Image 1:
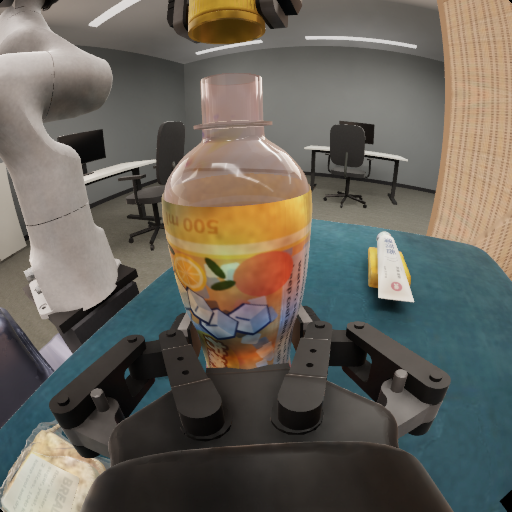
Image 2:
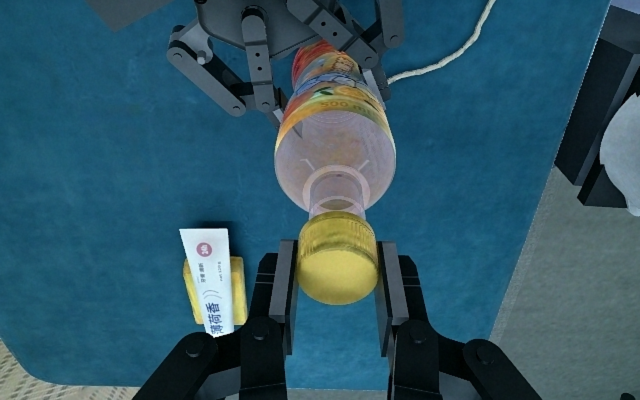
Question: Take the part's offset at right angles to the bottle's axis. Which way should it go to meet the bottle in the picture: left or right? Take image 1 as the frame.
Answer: Right

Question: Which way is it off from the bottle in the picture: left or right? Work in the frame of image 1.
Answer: Left

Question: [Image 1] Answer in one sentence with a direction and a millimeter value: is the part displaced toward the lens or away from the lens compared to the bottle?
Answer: It is displaced 4.1 mm toward the lens.
